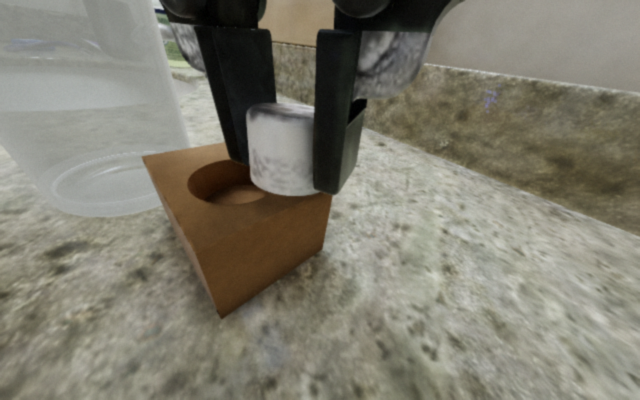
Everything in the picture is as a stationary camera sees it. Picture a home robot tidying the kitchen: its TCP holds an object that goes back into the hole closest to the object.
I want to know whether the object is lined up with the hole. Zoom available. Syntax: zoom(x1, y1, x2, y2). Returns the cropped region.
zoom(80, 0, 380, 300)
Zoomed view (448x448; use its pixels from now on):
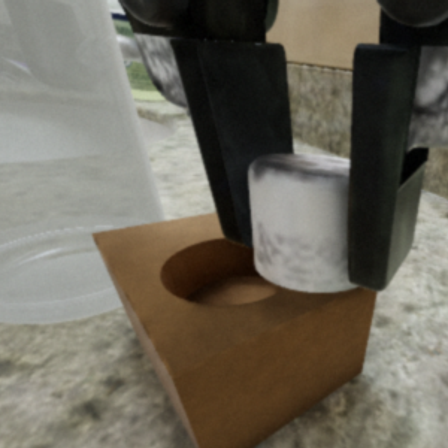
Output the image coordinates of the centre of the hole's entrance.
(234, 265)
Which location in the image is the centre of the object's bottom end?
(316, 262)
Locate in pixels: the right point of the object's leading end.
(372, 261)
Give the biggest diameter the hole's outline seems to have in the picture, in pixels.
139 px
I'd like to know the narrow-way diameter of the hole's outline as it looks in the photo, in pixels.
67 px
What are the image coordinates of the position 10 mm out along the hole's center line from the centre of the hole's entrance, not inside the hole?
(228, 227)
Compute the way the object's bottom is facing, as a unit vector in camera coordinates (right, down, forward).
[-0.11, 0.84, 0.52]
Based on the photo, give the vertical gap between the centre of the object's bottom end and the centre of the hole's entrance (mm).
3.6 mm
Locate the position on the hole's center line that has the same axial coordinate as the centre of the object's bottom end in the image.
(232, 252)
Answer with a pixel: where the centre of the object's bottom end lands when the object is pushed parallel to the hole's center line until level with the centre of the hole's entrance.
(316, 274)
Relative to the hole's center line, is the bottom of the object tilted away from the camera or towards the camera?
Towards
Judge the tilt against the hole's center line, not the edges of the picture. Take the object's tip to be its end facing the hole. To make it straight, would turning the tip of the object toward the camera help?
No
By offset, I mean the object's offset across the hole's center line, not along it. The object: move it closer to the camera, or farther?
Farther
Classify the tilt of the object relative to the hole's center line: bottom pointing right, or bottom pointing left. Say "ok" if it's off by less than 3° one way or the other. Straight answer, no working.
ok
